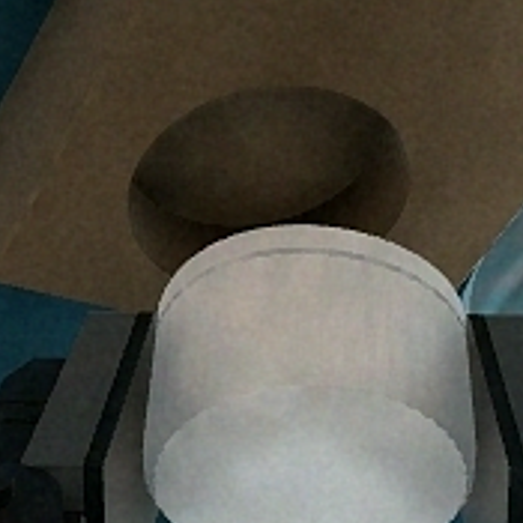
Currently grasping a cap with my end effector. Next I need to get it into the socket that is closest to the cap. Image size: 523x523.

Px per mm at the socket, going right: 8.6
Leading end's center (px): (311, 326)
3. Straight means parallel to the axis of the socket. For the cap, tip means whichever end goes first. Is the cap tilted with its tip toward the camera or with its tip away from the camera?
It's tilted 2° with its tip away from the camera.
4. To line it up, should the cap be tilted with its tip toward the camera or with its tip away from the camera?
Tilt it 2° with its tip toward the camera.
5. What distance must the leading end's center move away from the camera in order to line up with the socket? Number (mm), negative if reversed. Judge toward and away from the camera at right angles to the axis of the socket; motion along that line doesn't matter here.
+1.2
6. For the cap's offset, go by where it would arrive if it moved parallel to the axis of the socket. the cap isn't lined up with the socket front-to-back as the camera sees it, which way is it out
forward, toward the camera
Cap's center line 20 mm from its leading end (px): (310, 482)
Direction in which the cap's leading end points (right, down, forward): [-0.01, -0.67, 0.74]
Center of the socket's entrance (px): (271, 195)
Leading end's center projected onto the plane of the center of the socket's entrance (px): (276, 186)
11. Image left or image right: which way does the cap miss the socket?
Image right
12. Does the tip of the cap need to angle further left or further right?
Further left
